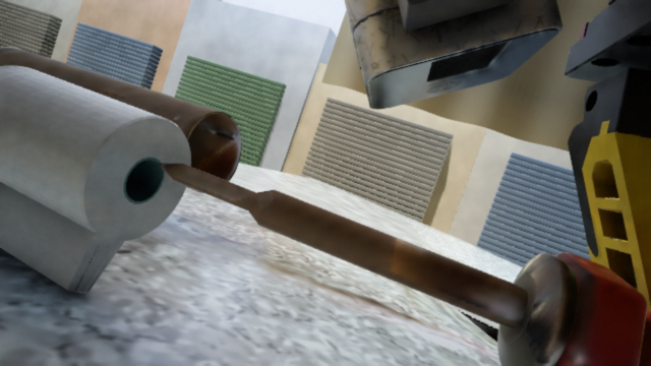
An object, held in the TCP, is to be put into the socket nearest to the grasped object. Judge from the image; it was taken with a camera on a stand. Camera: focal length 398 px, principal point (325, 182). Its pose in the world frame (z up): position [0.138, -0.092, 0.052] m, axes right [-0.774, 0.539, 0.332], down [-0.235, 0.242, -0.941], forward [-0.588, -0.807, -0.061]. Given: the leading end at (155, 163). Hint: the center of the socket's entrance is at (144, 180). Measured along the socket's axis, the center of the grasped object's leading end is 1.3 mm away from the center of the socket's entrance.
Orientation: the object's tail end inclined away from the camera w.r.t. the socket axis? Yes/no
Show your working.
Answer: If it were straight, the object would be seen about 48° from end-on
It's seen about 59° from end-on
Its tail end leans 59 - 48 = 11° away from the camera, so its leading end points towards the camera
=> Yes

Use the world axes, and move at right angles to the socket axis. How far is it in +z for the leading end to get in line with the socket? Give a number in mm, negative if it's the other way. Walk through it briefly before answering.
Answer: Move down in the image ≈ 5.3 mm, along [0.18, 0.13, -0.98]
Move away from the camera ≈ 1.0 mm, along [-0.80, -0.55, -0.22]
z: 5.3 × -0.98 + 1.0 × -0.22 = -5.4 mm
=> -5.4

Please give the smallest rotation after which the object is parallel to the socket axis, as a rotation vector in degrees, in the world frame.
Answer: [1, 1, -11]

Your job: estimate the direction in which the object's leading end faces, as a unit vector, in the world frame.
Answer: [0.71, -0.71, 0.02]

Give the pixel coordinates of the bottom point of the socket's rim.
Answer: (134, 201)

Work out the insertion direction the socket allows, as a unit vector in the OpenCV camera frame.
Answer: [-0.88, -0.33, 0.33]

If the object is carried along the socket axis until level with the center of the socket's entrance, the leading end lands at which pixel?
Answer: (151, 161)

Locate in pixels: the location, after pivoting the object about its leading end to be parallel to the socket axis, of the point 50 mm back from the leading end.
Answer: (327, 236)

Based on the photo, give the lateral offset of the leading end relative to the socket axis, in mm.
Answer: 5.4 mm

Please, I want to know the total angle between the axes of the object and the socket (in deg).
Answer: 11°
